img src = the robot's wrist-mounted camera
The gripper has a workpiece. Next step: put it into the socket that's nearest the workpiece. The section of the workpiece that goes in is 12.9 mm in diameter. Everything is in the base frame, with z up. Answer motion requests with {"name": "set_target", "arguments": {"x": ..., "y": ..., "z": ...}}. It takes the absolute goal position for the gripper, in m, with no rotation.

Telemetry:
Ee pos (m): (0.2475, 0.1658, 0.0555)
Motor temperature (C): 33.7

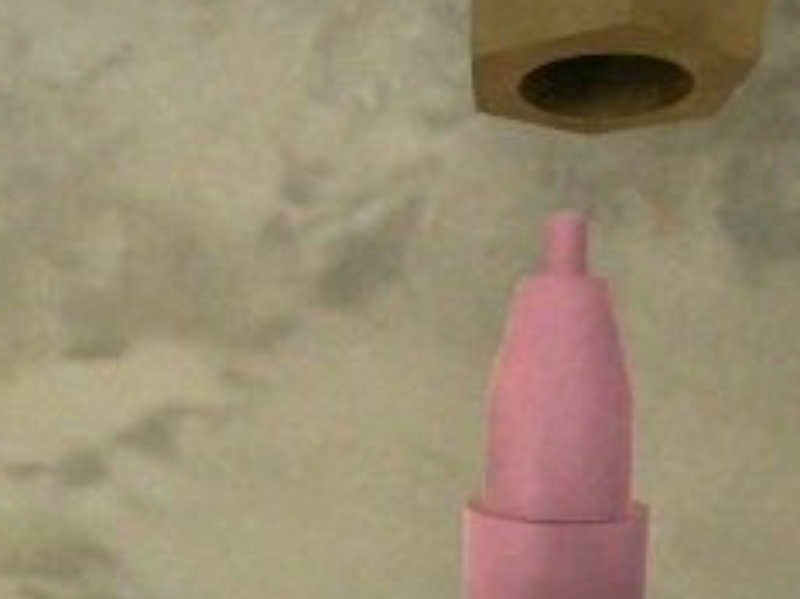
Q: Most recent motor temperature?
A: 33.7 C
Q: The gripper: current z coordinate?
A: 0.0555 m
